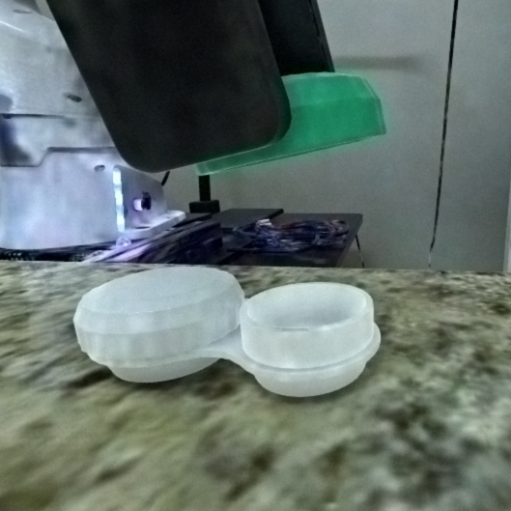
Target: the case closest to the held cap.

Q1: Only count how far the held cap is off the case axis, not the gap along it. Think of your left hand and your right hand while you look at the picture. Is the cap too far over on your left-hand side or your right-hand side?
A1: It's too far over on the left-hand side.

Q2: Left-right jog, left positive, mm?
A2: -1 mm

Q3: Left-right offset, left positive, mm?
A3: 1 mm

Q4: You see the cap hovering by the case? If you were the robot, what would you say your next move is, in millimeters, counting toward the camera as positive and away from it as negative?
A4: -7 mm

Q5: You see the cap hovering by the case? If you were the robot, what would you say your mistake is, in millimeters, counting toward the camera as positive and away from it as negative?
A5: +7 mm

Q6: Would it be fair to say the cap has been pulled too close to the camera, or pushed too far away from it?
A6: pulled

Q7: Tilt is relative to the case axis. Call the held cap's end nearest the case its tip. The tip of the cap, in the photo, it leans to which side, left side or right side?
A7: right

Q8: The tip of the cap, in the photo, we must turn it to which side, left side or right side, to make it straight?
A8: left
